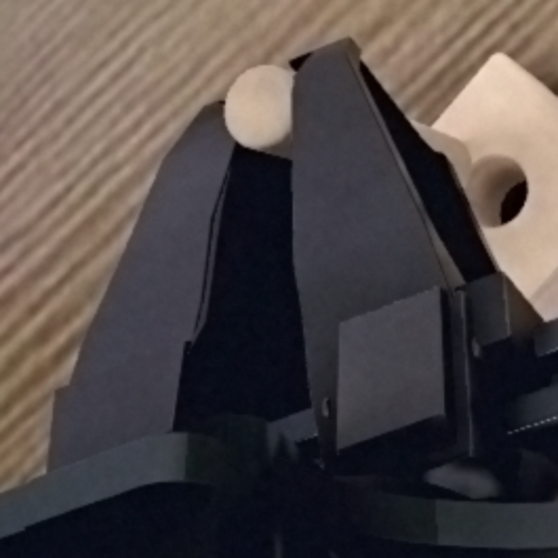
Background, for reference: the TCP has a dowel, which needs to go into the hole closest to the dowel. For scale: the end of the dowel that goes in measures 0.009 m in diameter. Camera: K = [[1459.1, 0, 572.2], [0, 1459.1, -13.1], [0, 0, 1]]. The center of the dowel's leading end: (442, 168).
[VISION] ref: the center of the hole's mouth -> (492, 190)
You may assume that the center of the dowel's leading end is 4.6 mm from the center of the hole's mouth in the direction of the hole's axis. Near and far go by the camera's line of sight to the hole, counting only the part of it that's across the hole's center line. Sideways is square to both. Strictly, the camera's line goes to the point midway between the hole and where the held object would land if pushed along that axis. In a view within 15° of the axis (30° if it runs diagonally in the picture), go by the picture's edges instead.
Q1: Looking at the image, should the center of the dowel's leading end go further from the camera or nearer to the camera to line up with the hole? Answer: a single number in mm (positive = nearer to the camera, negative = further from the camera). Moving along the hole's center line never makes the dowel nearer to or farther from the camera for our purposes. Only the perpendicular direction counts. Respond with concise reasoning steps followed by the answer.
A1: Leading end at (442, 168), hole at (492, 190)
Gap along the axis ≈ 4.6 mm
Pushed straight in, it lands at (455, 175)
Its miss has a component of 39.7 px further from the camera
Scale that way ≈ 6.54 px/mm
Offset = 39.7 / 6.54 = 6.1 mm
Answer: 6.1
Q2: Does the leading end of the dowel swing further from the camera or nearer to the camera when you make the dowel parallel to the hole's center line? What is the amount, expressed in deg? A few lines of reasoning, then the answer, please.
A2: Leading end at (442, 168)
30 mm back along its center line: (341, 132)
If it were straight, that would be at (338, 112)
The difference has a component of 11.3 px nearer to the camera
At about 7.31 px/mm, that's 11.3 / 7.31 = 1.5 mm
Its back end leans asin(1.5 / 30) = 3° that way, so its leading end points further from the camera
Answer: 3° nearer
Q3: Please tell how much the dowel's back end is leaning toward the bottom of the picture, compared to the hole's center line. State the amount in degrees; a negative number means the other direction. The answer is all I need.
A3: 4
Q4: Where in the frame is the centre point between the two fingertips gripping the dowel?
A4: (328, 142)
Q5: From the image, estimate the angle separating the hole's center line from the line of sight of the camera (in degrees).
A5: 25
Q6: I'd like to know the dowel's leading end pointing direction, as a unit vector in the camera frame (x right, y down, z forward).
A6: [0.31, 0.25, 0.92]
